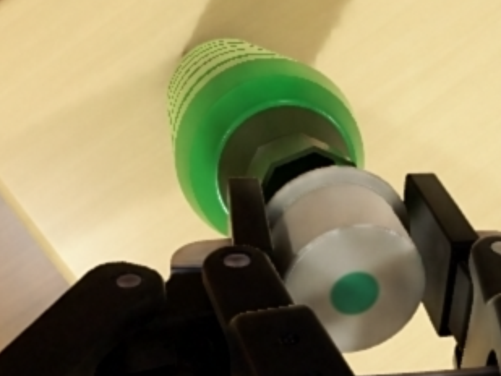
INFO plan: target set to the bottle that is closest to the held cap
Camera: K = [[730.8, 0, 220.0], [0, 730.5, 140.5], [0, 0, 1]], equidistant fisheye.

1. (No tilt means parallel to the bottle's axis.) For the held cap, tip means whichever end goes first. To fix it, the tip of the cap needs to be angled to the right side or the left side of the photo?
It needs to be angled to the left side.

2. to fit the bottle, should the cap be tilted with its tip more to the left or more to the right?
left

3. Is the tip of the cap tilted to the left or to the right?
The tip is tilted to the right.

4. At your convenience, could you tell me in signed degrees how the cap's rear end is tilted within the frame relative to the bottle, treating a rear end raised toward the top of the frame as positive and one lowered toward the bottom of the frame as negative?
-9°

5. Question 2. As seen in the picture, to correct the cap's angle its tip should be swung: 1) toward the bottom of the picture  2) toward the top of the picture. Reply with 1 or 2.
1

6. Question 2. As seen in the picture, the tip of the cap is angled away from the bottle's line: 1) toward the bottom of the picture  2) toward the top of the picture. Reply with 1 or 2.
2

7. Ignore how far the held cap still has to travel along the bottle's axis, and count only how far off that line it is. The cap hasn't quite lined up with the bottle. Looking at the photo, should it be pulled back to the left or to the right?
It should be pulled back to the left.

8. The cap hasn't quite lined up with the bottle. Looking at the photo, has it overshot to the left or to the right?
It has overshot to the right.

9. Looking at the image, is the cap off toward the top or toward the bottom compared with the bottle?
It's off toward the bottom of the image.

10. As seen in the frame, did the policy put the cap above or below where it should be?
Below
